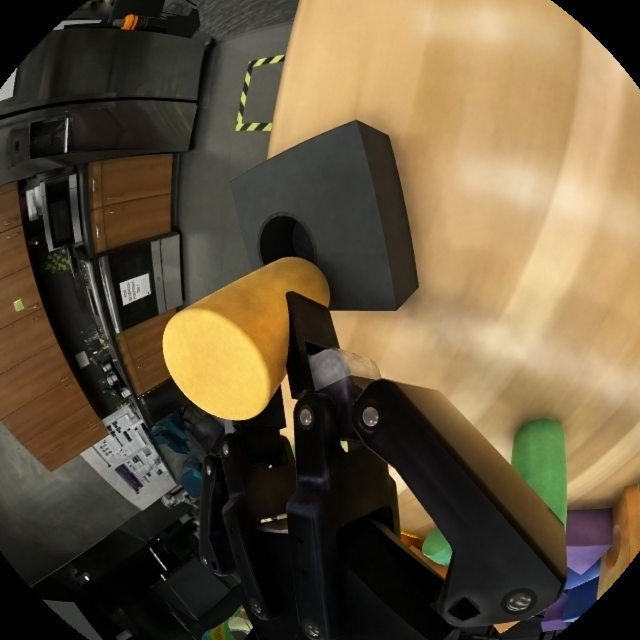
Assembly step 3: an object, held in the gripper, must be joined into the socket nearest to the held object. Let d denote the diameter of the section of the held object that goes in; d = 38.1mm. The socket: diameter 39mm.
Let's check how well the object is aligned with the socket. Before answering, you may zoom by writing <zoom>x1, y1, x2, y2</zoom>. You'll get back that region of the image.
<zoom>70, 160, 380, 470</zoom>
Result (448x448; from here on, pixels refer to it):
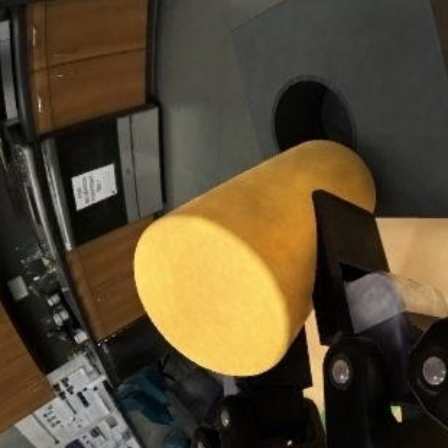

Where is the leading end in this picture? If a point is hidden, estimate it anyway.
[323, 192]

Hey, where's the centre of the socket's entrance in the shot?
[310, 132]

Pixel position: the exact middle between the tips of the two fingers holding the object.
[295, 237]

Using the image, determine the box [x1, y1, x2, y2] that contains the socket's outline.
[274, 80, 352, 181]

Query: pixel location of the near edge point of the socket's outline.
[347, 114]

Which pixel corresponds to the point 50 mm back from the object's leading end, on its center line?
[257, 253]

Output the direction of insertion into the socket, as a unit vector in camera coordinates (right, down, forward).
[0.57, -0.39, 0.72]

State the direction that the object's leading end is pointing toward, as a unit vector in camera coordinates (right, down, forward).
[0.24, -0.38, 0.89]

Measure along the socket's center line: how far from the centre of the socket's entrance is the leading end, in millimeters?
8 mm

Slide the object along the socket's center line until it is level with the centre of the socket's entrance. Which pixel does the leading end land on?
[338, 185]

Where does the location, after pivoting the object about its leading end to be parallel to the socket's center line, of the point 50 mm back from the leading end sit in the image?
[207, 251]

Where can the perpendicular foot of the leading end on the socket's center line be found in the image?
[294, 136]

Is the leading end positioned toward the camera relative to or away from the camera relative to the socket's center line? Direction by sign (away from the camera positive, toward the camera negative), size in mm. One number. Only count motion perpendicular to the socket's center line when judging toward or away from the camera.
-4

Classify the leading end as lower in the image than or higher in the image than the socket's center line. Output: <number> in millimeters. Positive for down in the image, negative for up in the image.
22

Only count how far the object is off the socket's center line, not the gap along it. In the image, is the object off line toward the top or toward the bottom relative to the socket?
Toward the bottom

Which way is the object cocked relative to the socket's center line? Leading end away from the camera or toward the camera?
away
